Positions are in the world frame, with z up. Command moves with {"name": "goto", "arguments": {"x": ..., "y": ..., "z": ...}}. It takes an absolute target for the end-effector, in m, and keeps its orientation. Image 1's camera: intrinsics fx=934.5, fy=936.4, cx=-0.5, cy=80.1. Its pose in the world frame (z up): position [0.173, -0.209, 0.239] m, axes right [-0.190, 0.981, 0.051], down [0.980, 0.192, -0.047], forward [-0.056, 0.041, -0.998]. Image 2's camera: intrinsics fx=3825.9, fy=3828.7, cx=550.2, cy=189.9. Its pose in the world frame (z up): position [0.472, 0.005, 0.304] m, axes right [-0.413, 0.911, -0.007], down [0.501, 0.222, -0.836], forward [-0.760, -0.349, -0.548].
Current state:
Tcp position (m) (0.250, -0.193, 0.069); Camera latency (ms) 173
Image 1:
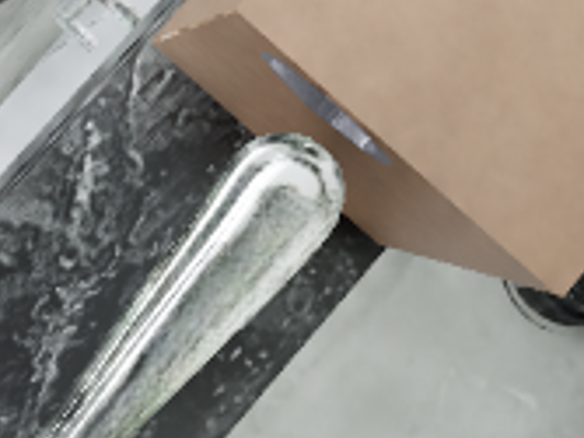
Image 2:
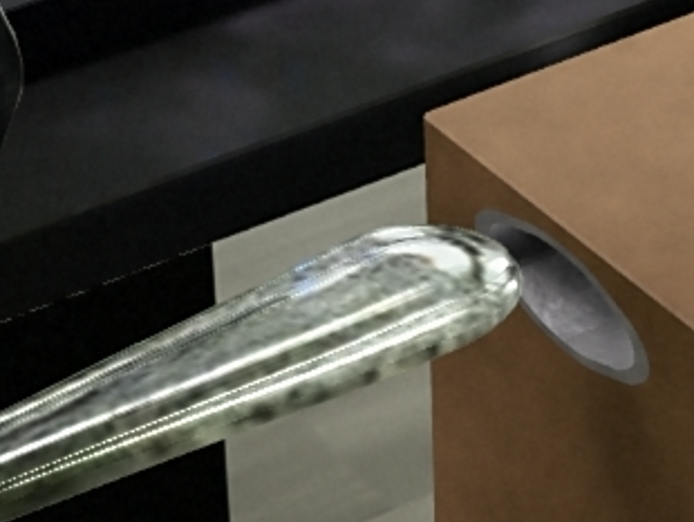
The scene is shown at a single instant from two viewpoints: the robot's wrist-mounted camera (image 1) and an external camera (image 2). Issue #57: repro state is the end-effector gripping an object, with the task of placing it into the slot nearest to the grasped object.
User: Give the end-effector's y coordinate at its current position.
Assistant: -0.193
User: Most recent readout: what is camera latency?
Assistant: 173 ms
